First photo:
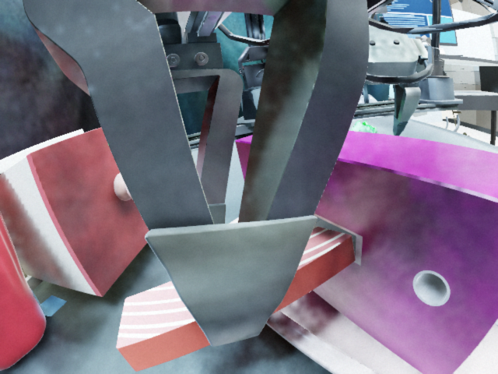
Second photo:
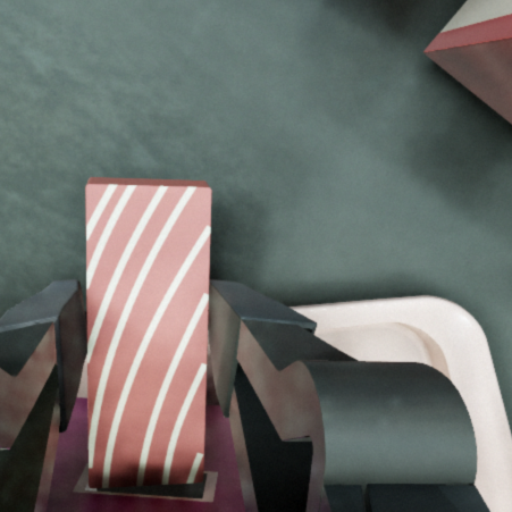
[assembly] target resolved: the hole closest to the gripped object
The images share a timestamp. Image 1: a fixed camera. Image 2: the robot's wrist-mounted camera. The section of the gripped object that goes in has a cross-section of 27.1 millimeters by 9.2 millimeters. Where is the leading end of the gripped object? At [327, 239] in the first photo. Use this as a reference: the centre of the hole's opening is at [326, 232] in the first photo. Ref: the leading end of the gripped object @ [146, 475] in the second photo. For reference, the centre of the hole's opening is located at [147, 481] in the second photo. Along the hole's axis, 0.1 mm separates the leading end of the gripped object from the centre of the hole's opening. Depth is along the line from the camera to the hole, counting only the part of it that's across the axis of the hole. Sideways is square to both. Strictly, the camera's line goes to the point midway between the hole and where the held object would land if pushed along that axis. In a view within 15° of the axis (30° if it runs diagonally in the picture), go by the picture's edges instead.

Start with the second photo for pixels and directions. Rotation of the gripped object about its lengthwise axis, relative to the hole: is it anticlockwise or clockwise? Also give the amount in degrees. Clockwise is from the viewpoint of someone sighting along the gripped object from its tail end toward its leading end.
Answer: anticlockwise, 13°
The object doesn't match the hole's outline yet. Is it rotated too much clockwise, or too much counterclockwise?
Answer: It's rotated too much counterclockwise.
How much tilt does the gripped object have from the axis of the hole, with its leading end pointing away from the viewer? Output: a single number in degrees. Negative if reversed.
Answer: 1
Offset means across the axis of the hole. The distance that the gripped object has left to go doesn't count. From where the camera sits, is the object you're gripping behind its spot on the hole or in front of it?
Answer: Behind
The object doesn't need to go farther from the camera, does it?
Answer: No, it doesn't.
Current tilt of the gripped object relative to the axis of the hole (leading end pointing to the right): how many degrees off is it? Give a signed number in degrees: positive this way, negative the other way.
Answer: -1
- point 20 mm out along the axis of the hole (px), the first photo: [280, 259]
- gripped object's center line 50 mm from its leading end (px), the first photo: [195, 306]
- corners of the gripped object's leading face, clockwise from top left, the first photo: [303, 221], [353, 235], [356, 260], [308, 241]
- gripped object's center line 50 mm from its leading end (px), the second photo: [148, 277]
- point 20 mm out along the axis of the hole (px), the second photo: [146, 403]
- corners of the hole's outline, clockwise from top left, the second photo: [96, 465], [207, 473], [202, 498], [84, 490]
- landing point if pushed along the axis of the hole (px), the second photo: [146, 475]
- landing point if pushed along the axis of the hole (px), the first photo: [327, 239]
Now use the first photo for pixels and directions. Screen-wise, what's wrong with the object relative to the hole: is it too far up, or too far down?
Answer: It's too far down on the screen.
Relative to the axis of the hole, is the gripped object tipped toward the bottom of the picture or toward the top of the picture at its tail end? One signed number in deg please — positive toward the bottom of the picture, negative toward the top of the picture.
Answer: -1
